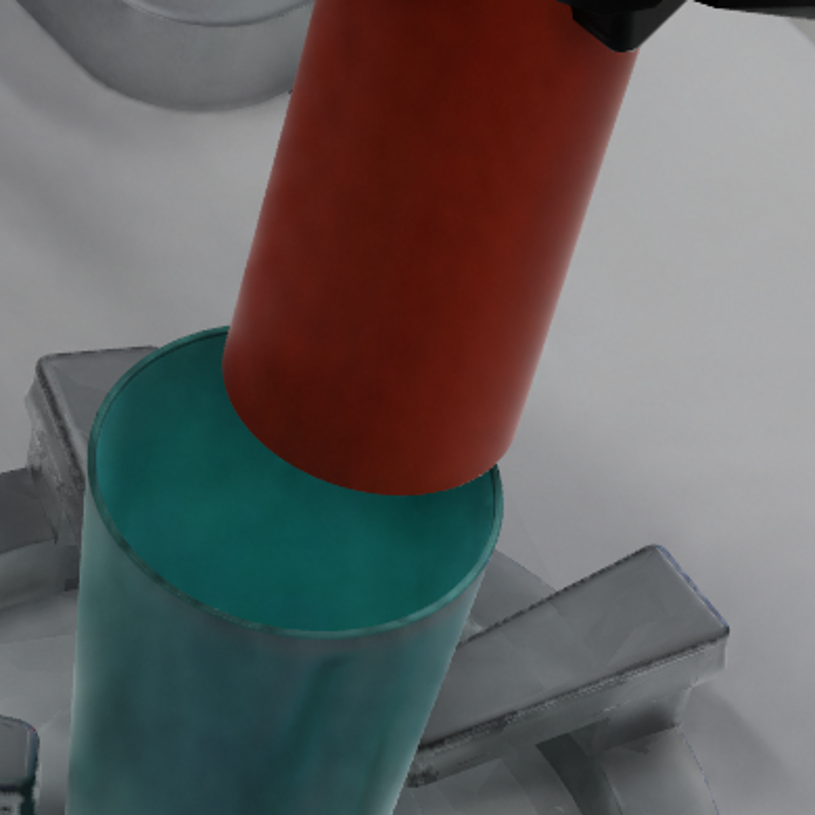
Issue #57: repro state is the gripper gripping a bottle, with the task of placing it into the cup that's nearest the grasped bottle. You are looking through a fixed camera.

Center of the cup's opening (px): (297, 476)
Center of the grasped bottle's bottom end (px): (370, 388)
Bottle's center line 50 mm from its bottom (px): (465, 53)
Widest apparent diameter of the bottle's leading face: 304 px
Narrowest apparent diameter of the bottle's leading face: 203 px
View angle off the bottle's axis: 48°
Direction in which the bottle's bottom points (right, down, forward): [-0.21, 0.69, 0.69]
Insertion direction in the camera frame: [-0.17, 0.65, 0.74]
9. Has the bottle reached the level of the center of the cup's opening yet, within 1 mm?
No
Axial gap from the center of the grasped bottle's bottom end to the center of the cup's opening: 5.1 mm
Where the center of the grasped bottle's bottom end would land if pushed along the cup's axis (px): (363, 419)
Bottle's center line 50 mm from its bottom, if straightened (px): (444, 69)
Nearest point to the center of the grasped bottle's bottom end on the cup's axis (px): (303, 445)
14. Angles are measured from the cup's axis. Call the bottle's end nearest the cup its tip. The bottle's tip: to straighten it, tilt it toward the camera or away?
Away, by 4°.
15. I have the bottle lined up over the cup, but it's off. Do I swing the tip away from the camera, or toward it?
Away from the camera.
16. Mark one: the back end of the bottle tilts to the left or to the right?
right
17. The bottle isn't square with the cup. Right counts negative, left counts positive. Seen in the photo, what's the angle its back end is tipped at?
-2°
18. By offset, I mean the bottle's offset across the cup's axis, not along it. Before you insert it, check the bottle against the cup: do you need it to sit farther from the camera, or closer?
Closer
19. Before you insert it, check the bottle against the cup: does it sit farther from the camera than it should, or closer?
Farther
